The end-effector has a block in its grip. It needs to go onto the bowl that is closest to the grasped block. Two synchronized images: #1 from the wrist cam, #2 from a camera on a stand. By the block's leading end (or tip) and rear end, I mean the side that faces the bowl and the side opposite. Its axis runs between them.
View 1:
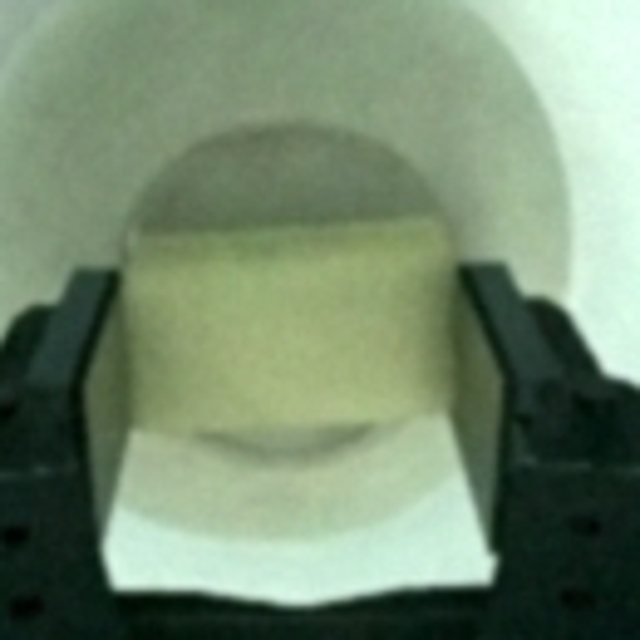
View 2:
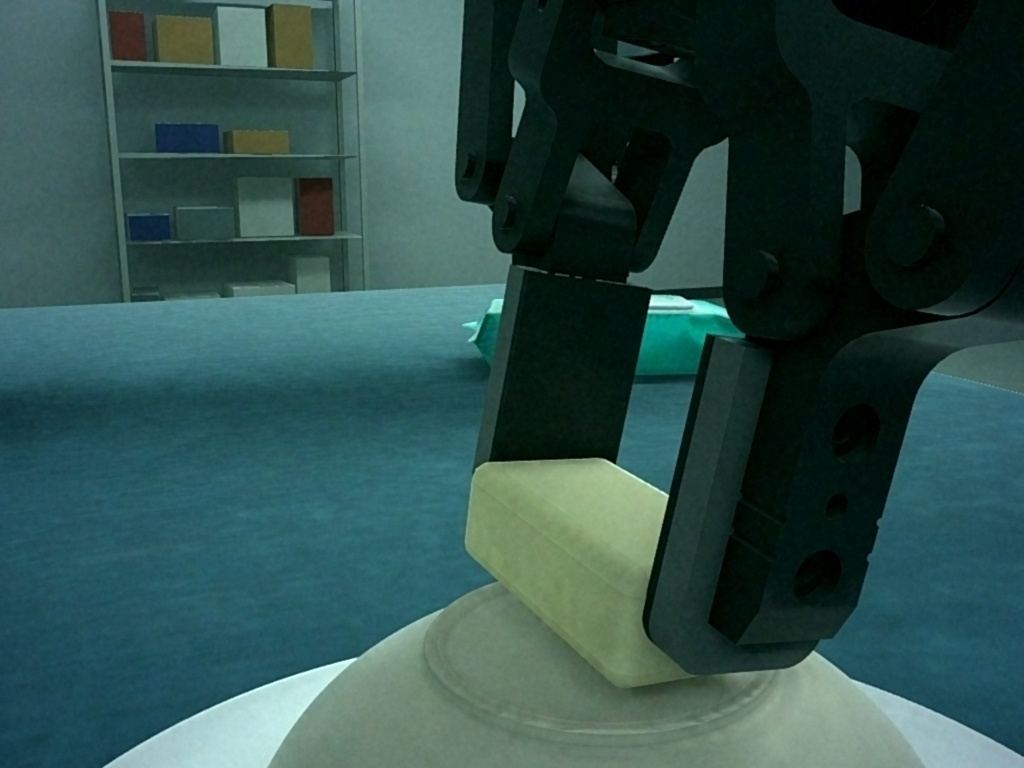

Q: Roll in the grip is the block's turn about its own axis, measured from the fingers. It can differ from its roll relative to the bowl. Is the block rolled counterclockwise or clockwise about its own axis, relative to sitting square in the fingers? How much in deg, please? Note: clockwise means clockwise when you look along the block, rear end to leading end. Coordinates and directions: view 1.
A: 3° counterclockwise
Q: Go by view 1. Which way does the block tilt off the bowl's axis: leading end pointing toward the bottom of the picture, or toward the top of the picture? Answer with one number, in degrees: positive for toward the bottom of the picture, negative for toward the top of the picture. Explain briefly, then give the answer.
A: Leading end at [288, 307]
10 mm back along its center line: [290, 332]
If it were straight, that would be at [295, 325]
The difference has a component of 7.7 px toward the bottom of the picture
At about 7.43 px/mm, that's 7.7 / 7.43 = 1.0 mm
Its rear end leans asin(1.0 / 10) = 6° that way, so its leading end points toward the top of the picture
Answer: -6
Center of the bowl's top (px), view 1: [287, 297]
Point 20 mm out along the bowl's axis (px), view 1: [300, 332]
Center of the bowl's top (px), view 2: [599, 642]
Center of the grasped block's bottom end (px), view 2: [602, 607]
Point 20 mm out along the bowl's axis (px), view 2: [601, 507]
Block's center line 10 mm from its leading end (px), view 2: [612, 540]
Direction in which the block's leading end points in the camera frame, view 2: [-0.12, 0.97, 0.22]
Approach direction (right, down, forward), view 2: [0.00, 0.98, 0.21]
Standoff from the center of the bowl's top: 5.3 mm
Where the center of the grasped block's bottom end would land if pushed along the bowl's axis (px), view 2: [601, 642]
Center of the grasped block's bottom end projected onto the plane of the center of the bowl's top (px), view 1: [285, 299]
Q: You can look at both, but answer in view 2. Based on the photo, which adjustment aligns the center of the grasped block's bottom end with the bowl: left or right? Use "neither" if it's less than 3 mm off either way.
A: neither
